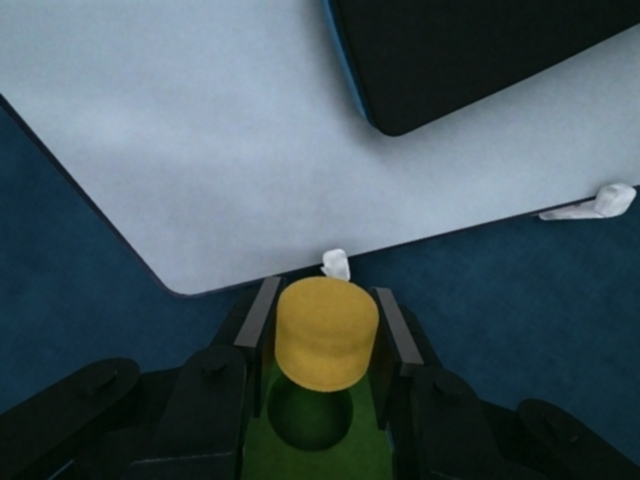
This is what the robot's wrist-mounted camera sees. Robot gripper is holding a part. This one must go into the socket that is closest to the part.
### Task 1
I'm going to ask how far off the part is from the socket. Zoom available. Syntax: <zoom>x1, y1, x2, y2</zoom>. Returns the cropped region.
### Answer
<zoom>190, 230, 440, 480</zoom>
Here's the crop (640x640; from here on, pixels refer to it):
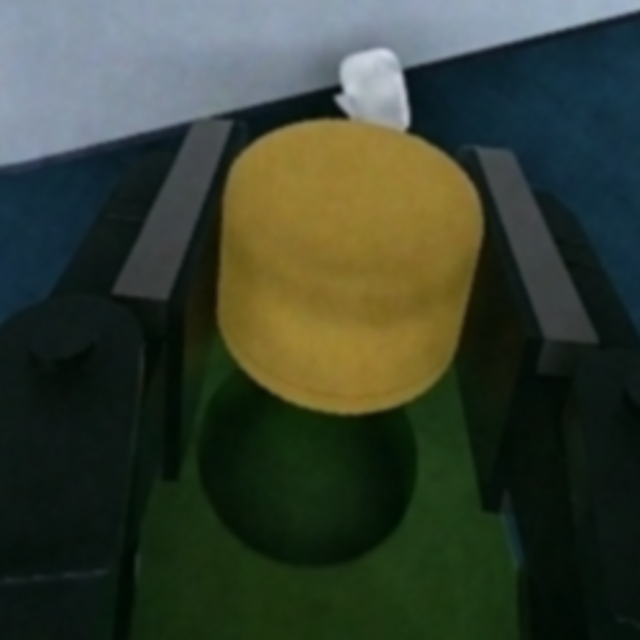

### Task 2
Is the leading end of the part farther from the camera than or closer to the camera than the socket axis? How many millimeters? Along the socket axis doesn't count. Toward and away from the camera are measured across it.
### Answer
closer, 3.4 mm

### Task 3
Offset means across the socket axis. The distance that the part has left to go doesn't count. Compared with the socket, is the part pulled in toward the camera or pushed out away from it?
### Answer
Pulled in

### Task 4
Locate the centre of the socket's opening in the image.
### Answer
[308, 441]

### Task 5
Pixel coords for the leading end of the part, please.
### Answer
[338, 303]

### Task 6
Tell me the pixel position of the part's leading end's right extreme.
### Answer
[459, 326]

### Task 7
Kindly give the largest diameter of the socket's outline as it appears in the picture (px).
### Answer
226 px

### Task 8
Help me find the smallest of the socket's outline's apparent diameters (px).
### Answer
214 px

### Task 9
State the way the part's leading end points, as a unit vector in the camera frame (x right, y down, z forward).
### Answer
[-0.10, 0.90, 0.43]

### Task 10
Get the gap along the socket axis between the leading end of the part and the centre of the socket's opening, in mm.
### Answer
33.1 mm

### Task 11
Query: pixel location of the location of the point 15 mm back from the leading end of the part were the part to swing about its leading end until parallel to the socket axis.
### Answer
[355, 211]

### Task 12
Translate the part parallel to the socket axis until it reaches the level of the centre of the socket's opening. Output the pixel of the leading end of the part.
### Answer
[308, 464]
